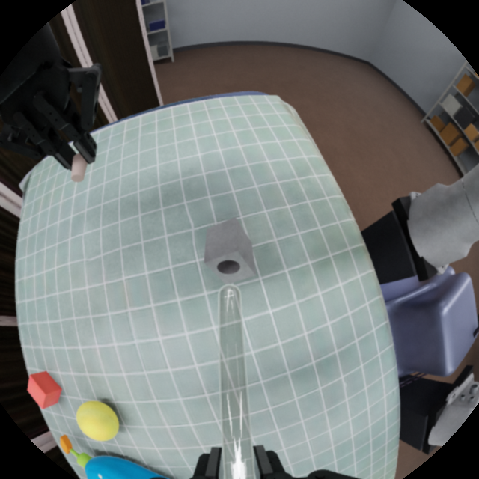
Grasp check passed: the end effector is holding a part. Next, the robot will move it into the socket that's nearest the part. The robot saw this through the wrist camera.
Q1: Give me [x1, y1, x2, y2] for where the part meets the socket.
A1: [170, 220, 310, 360]
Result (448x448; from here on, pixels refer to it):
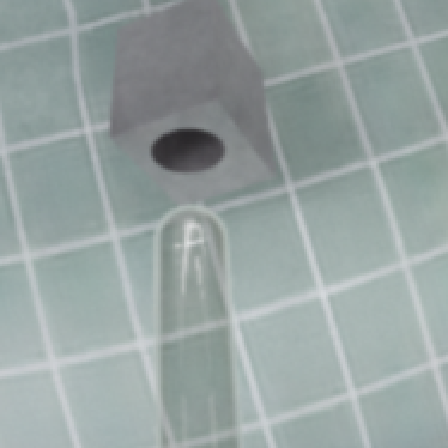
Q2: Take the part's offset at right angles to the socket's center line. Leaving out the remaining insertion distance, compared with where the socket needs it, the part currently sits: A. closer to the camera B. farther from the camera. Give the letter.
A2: A
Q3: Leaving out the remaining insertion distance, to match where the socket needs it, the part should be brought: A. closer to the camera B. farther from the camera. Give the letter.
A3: B
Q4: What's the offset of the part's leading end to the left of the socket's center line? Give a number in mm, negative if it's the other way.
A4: 0.1
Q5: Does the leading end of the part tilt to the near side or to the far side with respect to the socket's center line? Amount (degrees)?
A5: 0 degrees
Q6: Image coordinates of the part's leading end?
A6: [189, 210]
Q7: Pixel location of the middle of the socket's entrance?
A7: [188, 151]
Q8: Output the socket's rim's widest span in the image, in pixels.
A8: 73 px
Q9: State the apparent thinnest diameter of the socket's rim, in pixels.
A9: 44 px
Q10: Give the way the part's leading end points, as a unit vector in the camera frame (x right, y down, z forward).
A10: [-0.06, -0.71, 0.71]
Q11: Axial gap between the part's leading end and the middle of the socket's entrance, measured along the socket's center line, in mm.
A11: 21.1 mm
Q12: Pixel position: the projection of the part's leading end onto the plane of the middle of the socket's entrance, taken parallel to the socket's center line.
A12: [187, 147]
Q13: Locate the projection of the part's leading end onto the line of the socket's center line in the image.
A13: [190, 214]
